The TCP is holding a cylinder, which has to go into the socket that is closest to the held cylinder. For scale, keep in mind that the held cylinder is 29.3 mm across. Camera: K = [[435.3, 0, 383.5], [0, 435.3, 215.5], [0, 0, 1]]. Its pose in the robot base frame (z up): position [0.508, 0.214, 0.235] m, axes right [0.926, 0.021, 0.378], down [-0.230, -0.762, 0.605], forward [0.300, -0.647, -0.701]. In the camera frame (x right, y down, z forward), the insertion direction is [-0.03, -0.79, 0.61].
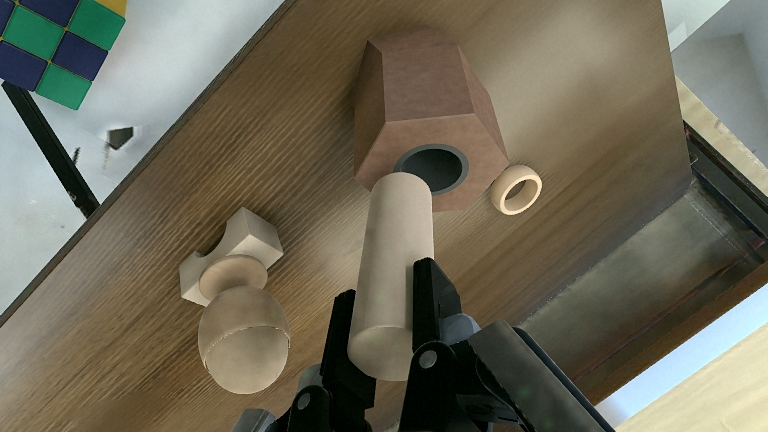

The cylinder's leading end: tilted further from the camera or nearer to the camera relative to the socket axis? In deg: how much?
further, 15°

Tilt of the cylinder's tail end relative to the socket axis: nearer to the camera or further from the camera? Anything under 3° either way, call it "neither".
nearer

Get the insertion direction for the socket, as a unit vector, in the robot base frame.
[0.34, 0.20, -0.92]

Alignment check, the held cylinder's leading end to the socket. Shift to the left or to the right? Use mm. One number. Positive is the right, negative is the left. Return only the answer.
+16.0

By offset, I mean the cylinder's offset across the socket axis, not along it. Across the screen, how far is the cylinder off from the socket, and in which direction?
16.0 mm to the left

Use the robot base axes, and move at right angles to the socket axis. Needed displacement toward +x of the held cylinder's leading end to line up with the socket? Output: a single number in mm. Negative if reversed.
+14.8

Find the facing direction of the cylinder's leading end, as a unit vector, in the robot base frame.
[0.44, -0.05, -0.90]
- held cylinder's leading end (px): (401, 197)
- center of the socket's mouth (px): (431, 171)
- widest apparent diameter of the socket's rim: 63 px
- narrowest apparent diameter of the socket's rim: 43 px
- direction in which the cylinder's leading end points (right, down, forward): [0.06, -0.60, 0.79]
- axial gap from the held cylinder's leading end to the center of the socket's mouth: 15.2 mm
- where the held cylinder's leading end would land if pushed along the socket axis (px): (399, 174)
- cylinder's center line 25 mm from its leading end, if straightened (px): (404, 239)
